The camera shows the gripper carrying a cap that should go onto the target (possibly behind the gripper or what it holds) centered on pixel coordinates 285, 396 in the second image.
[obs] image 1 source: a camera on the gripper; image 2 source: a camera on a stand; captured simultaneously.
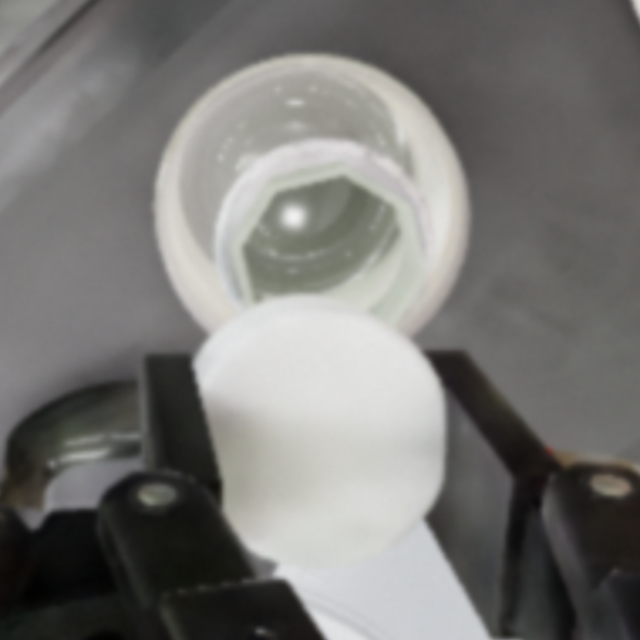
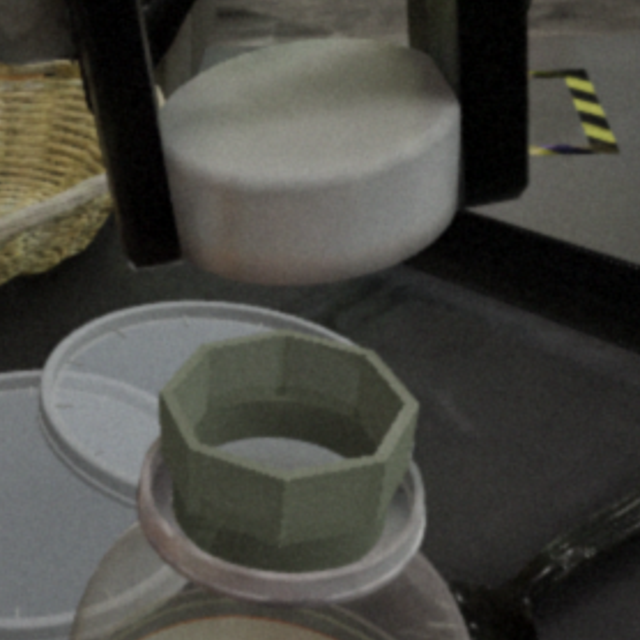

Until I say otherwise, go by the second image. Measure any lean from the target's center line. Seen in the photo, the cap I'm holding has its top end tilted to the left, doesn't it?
Yes
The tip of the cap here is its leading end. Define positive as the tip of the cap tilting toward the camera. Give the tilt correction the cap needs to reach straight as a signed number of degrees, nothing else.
6.0
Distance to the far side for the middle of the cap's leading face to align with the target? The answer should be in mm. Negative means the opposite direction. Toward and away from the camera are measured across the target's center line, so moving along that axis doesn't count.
-20
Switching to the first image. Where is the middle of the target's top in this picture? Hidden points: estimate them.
[328, 263]
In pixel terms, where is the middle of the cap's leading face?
[302, 417]
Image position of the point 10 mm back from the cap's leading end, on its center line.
[315, 432]
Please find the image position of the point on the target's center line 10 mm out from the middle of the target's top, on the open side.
[333, 274]
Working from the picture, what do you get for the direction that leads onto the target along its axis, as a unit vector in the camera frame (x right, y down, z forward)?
[0.11, -0.16, 0.98]
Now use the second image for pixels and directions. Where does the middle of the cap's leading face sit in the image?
[304, 203]
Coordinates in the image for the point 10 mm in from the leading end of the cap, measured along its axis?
[300, 131]
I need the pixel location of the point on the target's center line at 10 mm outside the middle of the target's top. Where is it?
[290, 326]
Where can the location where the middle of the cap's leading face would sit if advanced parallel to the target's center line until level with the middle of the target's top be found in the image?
[296, 306]
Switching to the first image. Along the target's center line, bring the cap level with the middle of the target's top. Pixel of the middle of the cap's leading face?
[297, 389]
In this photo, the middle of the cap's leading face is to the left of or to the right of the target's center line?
left
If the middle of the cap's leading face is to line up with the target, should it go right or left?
right
